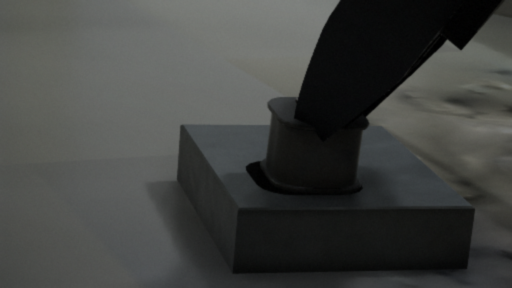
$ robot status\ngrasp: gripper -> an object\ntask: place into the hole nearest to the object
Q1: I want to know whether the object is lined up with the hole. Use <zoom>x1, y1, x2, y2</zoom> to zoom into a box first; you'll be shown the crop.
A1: <zoom>190, 28, 450, 288</zoom>
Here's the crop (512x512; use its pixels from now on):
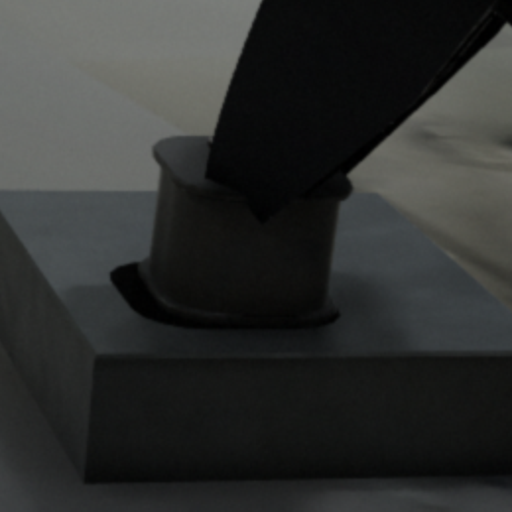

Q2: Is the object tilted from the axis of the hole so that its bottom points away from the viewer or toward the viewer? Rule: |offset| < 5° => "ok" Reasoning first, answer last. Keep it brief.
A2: If it were straight, the object would be seen about 72° from end-on
It's seen about 70° from end-on
Its back end leans 72 - 70 = 2° toward the viewer, so its bottom points away from the viewer
Answer: ok

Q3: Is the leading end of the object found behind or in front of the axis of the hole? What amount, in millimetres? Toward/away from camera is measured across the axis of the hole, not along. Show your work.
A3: Bottom at (235, 292), hole at (223, 294)
Gap along the axis ≈ 1.2 mm
Pushed straight in, it lands at (234, 300)
Its miss has a component of 5.0 px toward the viewer
Scale that way ≈ 2.08 px/mm
Offset = 5.0 / 2.08 = 2.4 mm
Answer: In front, 2.4 mm

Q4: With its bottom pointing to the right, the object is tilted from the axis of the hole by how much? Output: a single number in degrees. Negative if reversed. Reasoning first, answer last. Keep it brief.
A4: Bottom at (235, 292)
10 mm back along its center line: (243, 229)
If it were straight, that would be at (241, 228)
The difference has a component of 2.1 px to the right
At about 6.8 px/mm, that's 2.1 / 6.8 = 0.3 mm
Its back end leans asin(0.3 / 10) = 2° that way, so its bottom points to the left
Answer: -2

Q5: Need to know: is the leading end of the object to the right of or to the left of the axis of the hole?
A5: Right

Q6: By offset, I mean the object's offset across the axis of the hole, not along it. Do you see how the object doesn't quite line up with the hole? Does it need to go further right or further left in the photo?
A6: It needs to go further left.
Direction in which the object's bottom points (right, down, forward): [-0.11, 0.94, 0.32]
